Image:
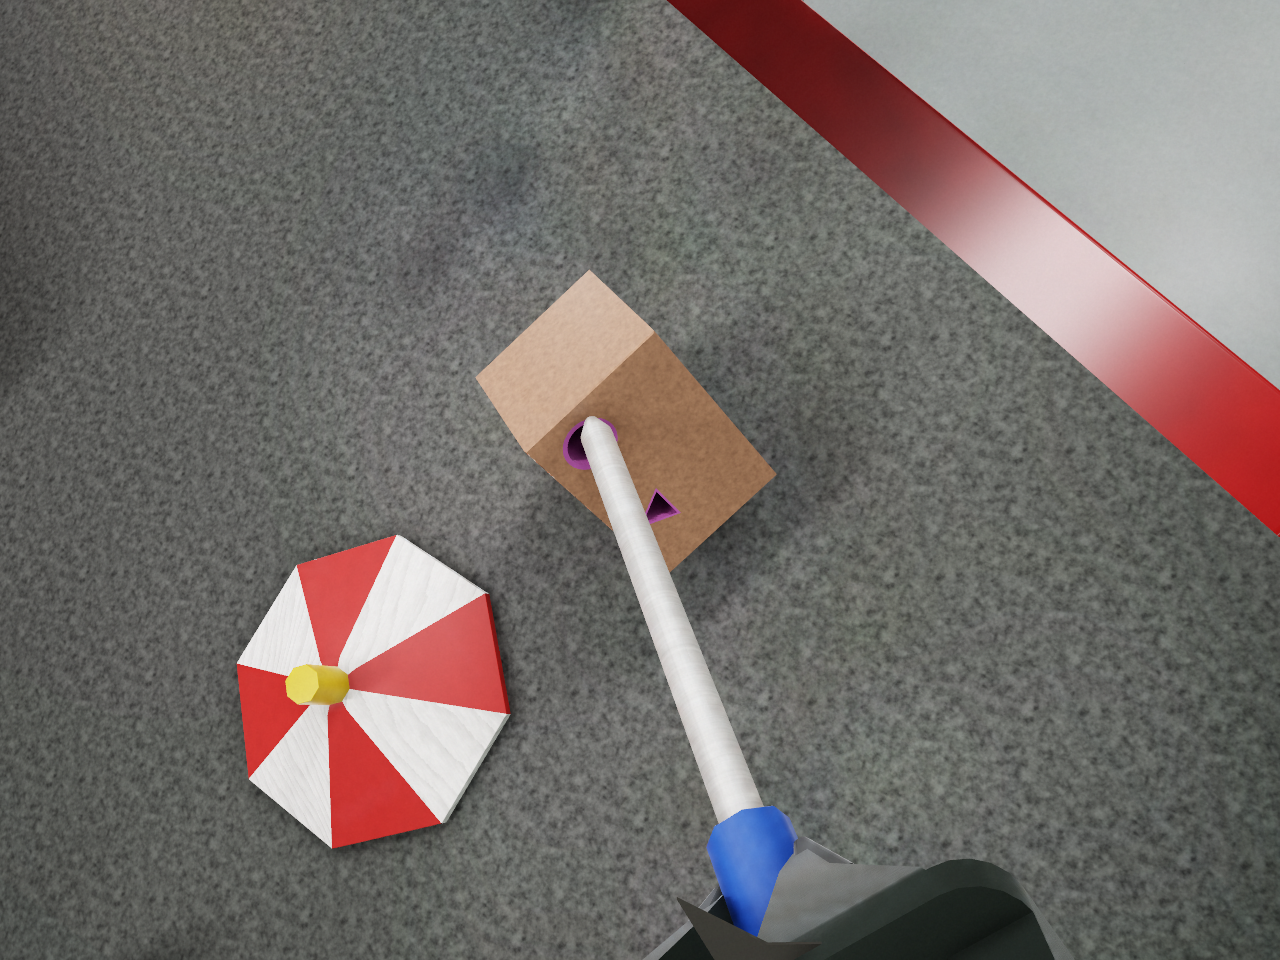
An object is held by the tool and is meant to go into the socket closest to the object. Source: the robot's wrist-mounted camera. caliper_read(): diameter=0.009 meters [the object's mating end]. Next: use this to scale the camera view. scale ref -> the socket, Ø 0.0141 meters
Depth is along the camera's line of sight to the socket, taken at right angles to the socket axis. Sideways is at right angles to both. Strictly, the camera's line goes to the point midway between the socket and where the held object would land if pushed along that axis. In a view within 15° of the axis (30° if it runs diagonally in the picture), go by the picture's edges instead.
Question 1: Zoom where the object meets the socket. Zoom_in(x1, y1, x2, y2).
zoom_in(550, 350, 710, 510)
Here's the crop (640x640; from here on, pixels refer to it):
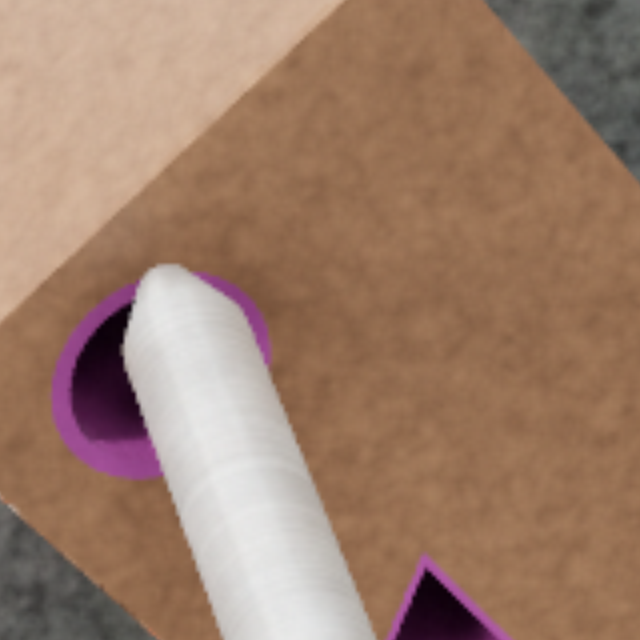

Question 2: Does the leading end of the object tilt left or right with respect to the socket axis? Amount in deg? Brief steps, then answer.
Leading end at (164, 285)
30 mm back along its center line: (265, 550)
If it were straight, that would be at (335, 498)
The difference has a component of 87.0 px left
At about 15.46 px/mm, that's 87.0 / 15.46 = 5.6 mm
Its back end leans asin(5.6 / 30) = 11° that way, so its leading end points right
Answer: 11 degrees right

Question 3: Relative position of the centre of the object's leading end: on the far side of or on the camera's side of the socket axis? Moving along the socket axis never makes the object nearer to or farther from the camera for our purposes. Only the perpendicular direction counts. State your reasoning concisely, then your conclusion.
Leading end at (164, 285), socket at (162, 376)
Gap along the axis ≈ 2.1 mm
Pushed straight in, it lands at (153, 272)
Its miss has a component of 87.2 px towards the camera
Scale that way ≈ 11.34 px/mm
Offset = 87.2 / 11.34 = 7.7 mm
Answer: camera's side
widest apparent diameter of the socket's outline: 196 px
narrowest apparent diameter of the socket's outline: 156 px
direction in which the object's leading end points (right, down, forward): [-0.25, -0.61, 0.75]
